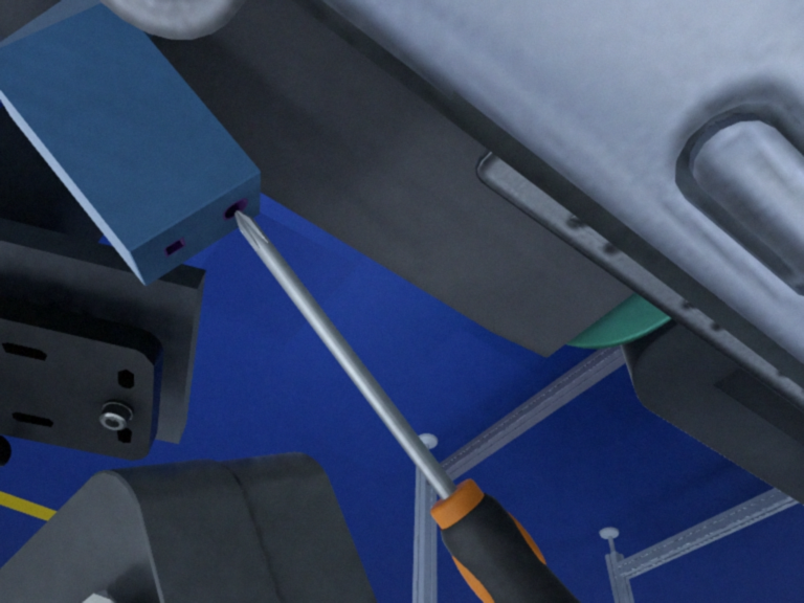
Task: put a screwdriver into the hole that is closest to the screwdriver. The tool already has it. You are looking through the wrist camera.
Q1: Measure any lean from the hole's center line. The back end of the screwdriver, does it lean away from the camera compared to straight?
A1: No
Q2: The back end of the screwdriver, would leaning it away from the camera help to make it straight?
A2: Yes
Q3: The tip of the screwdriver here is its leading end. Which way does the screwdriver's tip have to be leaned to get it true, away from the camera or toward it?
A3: Toward
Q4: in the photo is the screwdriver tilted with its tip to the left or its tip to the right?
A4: right
